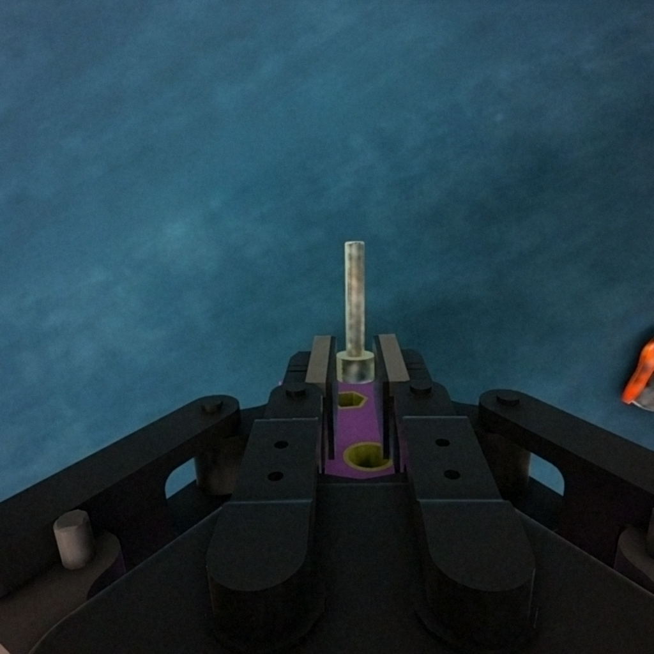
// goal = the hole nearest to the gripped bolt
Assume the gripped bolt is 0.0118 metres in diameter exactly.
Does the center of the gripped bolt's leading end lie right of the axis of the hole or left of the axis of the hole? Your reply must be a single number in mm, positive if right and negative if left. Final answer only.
-4.5

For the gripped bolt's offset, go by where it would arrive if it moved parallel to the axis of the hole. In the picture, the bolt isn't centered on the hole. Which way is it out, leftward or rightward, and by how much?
Leftward, 4.5 mm

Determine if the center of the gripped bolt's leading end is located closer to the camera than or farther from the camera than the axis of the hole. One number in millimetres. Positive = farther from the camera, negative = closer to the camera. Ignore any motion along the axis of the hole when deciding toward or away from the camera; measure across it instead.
-5.2

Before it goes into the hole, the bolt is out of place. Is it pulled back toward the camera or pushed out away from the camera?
Pulled back

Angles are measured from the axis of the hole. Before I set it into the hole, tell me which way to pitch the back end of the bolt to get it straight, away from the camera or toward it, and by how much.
Toward the camera by 6.5°

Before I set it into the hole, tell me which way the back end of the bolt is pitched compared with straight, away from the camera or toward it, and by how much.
Away from the camera by 6.5°
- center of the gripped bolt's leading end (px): (355, 378)
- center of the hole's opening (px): (369, 455)
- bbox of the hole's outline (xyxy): [348, 444, 390, 468]
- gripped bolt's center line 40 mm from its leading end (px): (354, 247)
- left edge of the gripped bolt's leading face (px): (336, 378)
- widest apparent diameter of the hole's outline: 43 px
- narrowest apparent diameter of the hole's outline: 23 px
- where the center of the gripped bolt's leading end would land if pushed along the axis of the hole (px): (355, 464)
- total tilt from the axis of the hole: 6.5°
